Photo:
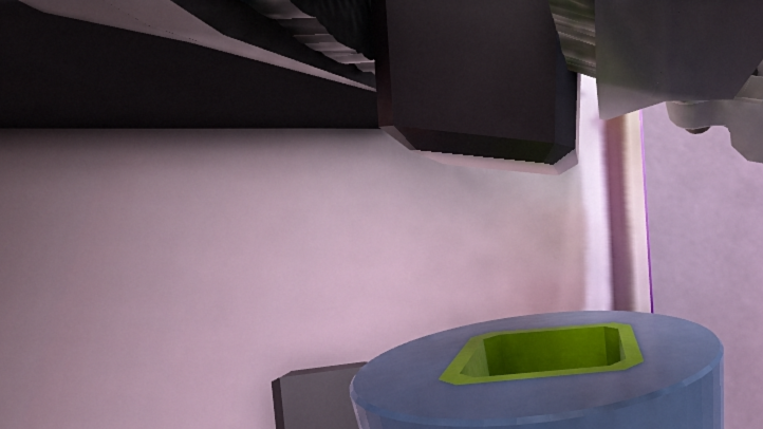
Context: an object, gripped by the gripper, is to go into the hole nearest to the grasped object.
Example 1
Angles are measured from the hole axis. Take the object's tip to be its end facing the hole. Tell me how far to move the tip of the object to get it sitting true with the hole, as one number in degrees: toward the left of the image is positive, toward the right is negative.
-7.8°
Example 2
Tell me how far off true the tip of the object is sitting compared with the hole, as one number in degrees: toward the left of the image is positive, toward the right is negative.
7.8°
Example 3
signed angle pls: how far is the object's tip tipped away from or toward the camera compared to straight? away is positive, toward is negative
-1.9°
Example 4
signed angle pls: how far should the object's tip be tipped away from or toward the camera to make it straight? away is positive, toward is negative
+1.9°
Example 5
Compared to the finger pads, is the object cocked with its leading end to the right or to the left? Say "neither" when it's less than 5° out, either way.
neither
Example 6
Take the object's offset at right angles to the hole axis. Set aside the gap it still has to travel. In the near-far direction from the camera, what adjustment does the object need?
Move it farther from the camera.
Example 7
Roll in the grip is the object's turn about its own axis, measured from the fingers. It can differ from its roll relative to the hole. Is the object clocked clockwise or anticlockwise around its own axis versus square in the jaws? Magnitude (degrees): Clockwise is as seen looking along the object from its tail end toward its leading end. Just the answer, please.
1.3° anticlockwise
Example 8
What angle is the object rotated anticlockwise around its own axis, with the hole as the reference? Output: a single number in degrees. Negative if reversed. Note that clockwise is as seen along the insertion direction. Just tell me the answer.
-0.5
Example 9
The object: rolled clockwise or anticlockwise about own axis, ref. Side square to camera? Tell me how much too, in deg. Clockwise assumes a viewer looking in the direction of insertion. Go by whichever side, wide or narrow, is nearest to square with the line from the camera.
9.5° clockwise
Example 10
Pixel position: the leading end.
[493, 164]
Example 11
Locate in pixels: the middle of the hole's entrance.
[548, 348]
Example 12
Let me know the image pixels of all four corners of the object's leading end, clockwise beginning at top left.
[379, 144], [569, 163], [574, 178], [433, 164]
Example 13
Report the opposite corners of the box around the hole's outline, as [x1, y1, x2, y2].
[455, 325, 627, 379]
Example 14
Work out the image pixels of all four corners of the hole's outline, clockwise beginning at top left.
[485, 335], [617, 325], [627, 363], [455, 379]
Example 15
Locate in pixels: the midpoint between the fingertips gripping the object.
[503, 83]
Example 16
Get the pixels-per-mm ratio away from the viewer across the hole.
1.8
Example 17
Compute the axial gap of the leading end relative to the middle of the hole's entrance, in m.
0.0258
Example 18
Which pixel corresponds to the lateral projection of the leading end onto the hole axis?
[525, 164]
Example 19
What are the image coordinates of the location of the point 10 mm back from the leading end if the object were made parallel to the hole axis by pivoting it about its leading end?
[480, 74]
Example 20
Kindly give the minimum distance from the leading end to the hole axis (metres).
0.0054
